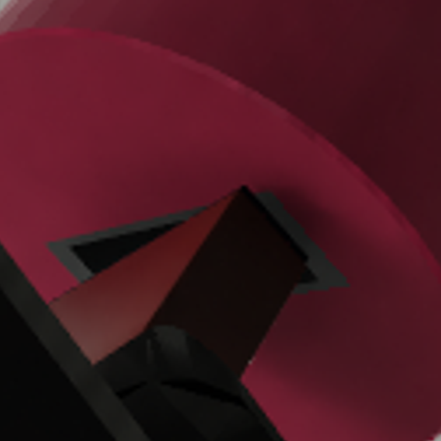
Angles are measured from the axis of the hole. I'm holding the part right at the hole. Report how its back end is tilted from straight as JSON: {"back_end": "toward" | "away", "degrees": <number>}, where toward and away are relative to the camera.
{"back_end": "toward", "degrees": 16}

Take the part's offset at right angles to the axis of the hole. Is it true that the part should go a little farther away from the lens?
Yes

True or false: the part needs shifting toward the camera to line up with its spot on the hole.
False

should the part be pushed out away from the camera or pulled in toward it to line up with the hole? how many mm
pushed out away from the camera, 7.5 mm

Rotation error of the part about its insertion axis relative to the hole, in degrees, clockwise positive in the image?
-7
